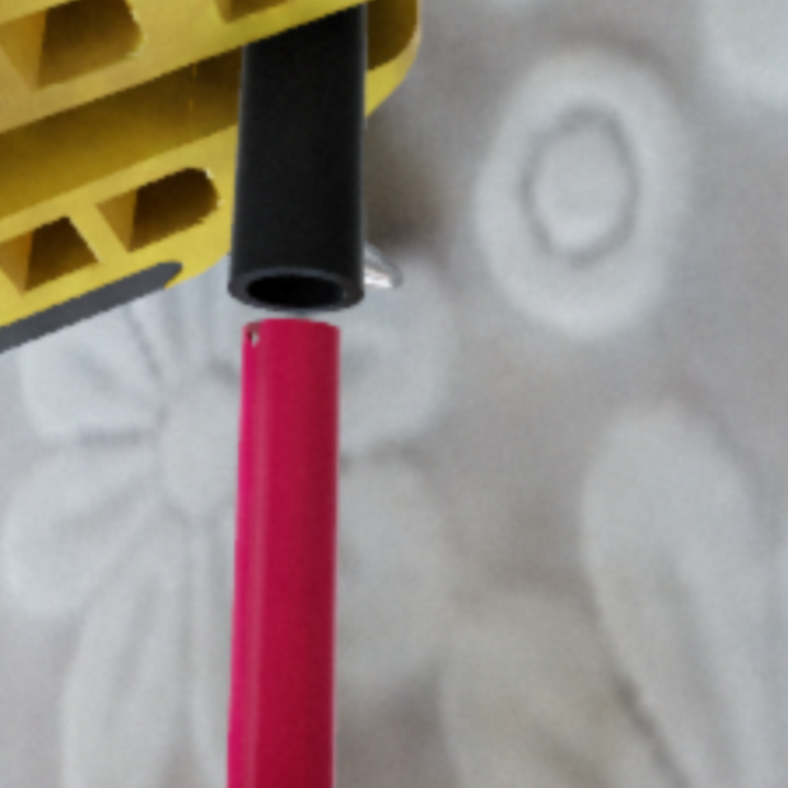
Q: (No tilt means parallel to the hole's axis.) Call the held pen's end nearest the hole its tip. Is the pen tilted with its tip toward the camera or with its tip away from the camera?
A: It's tilted 7° with its tip toward the camera.
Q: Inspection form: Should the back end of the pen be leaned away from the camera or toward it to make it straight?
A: The back end should be leaned 7° toward the camera.
